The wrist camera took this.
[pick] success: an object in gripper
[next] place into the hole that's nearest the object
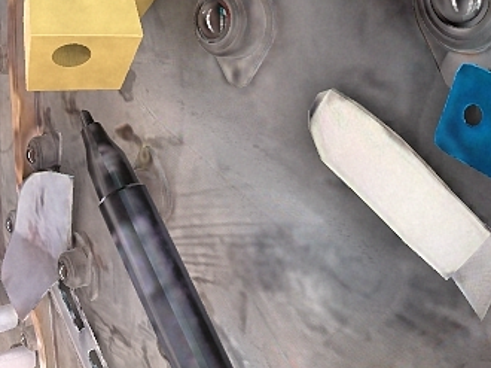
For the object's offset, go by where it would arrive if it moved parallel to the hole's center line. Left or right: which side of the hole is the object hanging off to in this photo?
right
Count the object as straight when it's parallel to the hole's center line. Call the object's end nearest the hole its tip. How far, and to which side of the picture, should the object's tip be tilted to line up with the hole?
15° to the right
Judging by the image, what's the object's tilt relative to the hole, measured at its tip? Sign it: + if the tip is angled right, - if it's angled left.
-15°
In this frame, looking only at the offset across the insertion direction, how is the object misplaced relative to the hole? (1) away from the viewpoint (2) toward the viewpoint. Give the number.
2
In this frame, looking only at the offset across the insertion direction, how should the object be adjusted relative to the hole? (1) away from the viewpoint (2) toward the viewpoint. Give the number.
1
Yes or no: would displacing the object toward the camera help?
No
